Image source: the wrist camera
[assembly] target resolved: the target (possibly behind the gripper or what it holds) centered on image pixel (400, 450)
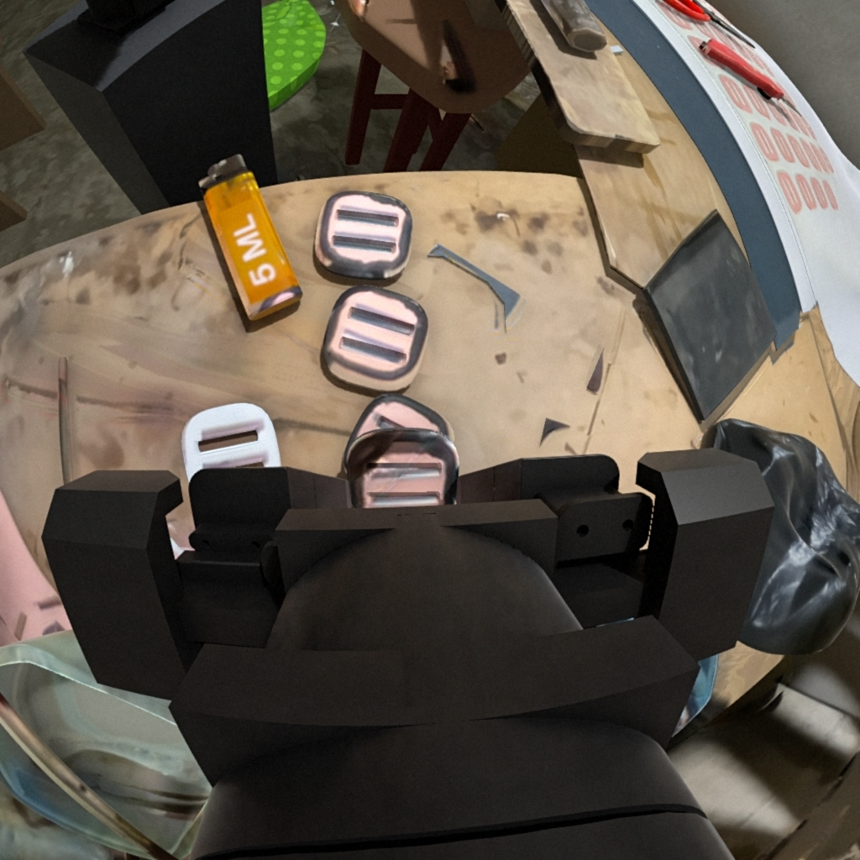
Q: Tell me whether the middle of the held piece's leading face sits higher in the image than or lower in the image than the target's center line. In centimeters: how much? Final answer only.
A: lower, 0.89 cm
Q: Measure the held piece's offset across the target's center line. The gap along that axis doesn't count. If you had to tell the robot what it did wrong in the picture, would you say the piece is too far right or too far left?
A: I'd say it's too far left.
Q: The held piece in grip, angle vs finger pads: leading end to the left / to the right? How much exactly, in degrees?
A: right, 1 degree
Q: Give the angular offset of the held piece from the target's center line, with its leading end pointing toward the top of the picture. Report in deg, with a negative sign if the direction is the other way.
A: 27
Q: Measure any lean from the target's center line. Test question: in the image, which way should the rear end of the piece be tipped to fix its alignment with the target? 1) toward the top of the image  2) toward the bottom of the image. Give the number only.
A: 1
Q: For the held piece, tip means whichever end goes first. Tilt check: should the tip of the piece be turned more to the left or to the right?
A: left
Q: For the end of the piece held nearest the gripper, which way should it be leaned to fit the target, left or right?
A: right
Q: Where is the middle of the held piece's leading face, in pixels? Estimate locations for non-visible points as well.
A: (402, 474)
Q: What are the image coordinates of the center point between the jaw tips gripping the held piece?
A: (406, 489)
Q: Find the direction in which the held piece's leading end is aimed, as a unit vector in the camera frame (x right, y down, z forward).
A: [-0.06, -0.47, 0.88]
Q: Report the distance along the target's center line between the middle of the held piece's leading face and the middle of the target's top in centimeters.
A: Hard to tell when looking along the axis: about 0.00 to 2.00 cm. A side view would settle it.
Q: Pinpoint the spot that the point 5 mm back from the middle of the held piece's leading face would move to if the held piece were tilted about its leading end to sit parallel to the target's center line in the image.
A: (405, 475)
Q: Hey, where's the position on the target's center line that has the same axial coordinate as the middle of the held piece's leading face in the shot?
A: (406, 452)
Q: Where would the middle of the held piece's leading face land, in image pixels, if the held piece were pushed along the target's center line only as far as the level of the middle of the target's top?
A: (398, 471)
